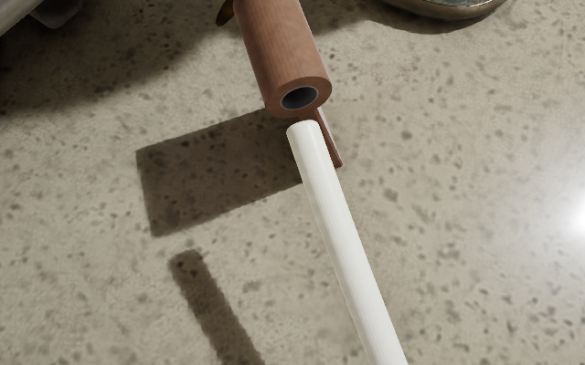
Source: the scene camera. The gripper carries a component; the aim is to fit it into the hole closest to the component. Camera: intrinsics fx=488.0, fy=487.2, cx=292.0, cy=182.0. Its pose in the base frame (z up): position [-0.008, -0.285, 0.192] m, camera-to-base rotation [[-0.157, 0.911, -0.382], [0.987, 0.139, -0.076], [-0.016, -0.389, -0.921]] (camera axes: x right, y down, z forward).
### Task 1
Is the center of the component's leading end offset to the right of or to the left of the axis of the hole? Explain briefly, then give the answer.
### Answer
Leading end at (300, 123), hole at (299, 98)
Gap along the axis ≈ 10.0 mm
Pushed straight in, it lands at (290, 96)
Its miss has a component of 7.4 px left
Scale that way ≈ 3.28 px/mm
Offset = 7.4 / 3.28 = 2.3 mm
So: left
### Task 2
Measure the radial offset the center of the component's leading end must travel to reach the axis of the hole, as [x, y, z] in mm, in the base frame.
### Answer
[-1.2, 2.4, -2.3]
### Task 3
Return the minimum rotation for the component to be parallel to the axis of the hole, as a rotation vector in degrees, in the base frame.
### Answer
[7, -15, -1]
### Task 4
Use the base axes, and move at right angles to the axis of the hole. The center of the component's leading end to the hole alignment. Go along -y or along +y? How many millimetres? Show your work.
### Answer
Move right ≈ 2.3 mm, along [-0.43, 0.89, 0.18]
Move to the far side ≈ 2.8 mm, along [-0.08, 0.16, -0.98]
y: 2.3 × 0.89 + 2.8 × 0.16 = 2.5 mm
So: 2.5 mm +y
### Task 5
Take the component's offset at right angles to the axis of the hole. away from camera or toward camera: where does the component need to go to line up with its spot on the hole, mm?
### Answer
away from camera, 2.8 mm
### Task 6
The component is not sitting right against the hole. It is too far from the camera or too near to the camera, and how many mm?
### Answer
Too near to the camera, by 2.8 mm.
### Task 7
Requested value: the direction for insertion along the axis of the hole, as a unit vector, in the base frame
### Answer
[-0.90, -0.44, 0.00]
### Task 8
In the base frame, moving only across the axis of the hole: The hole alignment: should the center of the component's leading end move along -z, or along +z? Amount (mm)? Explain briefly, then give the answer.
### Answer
Move right ≈ 2.3 mm, along [-0.43, 0.89, 0.18]
Move to the far side ≈ 2.8 mm, along [-0.08, 0.16, -0.98]
z: 2.3 × 0.18 + 2.8 × -0.98 = -2.3 mm
So: 2.3 mm -z
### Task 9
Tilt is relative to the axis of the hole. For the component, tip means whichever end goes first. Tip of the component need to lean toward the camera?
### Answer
No
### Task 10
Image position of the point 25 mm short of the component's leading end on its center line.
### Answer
(327, 204)
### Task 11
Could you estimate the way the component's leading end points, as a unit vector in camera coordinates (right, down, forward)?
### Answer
[-0.31, -0.95, 0.10]
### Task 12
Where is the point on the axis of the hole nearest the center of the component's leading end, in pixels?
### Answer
(309, 125)
